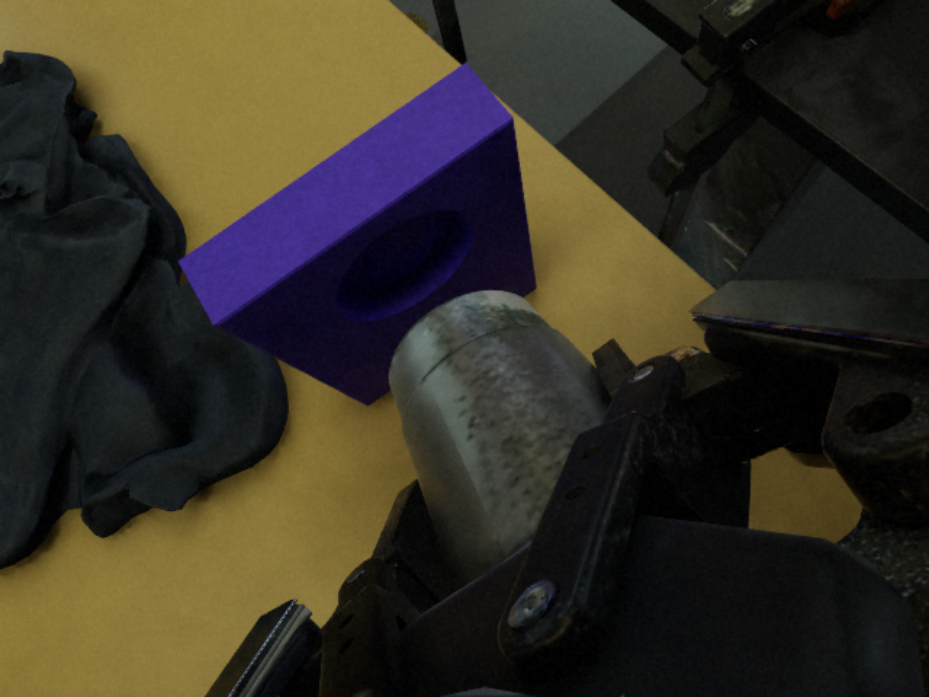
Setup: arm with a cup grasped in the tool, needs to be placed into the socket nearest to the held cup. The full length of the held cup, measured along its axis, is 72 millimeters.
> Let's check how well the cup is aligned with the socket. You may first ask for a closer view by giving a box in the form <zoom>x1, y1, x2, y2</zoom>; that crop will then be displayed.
<zoom>110, 90, 660, 640</zoom>
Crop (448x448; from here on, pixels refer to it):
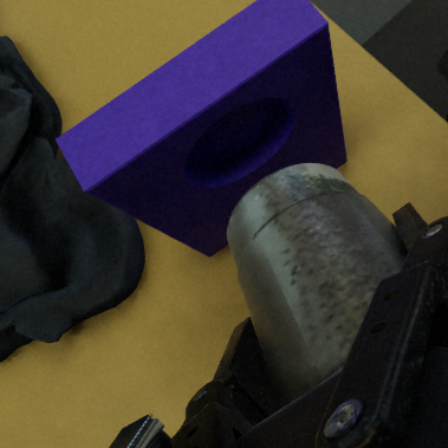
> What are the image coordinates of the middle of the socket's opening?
(242, 146)
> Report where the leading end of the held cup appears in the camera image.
(287, 212)
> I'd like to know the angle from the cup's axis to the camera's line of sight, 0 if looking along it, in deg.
54
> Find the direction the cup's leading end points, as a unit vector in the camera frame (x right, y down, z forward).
[-0.43, -0.69, 0.58]
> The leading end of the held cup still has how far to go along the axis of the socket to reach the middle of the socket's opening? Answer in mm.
35.3 mm
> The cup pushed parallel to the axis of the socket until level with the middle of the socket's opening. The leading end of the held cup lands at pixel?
(237, 141)
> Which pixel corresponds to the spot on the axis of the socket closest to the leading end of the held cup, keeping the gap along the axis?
(291, 215)
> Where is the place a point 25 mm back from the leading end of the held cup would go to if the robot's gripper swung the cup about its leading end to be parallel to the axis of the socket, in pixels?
(326, 268)
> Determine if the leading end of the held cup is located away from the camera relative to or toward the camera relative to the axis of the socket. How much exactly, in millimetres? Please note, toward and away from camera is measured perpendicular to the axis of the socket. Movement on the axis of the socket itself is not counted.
5.9 mm toward
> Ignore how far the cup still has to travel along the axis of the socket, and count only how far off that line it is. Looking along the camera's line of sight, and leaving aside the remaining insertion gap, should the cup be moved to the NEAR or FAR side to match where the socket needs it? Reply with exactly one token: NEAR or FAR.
FAR
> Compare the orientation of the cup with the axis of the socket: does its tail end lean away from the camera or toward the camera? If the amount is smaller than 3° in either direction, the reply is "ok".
toward
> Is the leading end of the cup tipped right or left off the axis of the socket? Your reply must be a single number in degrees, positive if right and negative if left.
2
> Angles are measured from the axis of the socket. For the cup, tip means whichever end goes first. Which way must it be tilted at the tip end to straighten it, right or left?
left
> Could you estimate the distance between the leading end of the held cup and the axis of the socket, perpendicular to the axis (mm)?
5.9
